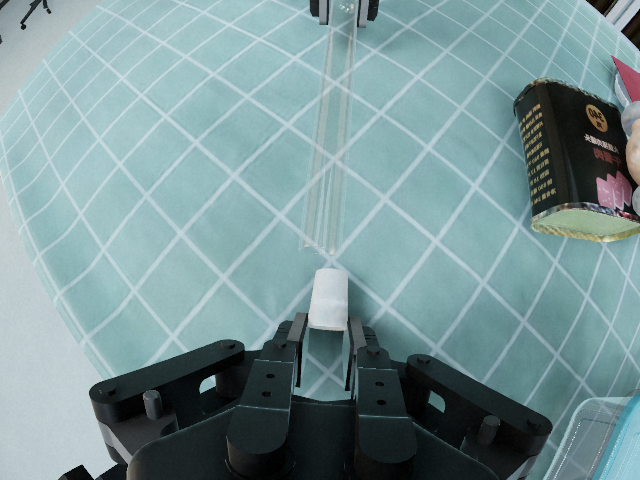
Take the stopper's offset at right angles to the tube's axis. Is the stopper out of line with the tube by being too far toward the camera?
No
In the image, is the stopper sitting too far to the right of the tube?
Yes
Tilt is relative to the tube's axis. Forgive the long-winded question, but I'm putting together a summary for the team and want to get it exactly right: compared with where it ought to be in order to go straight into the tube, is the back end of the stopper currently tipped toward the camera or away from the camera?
Toward
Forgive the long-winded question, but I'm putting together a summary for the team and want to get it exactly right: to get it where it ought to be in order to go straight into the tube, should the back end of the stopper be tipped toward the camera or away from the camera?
Away
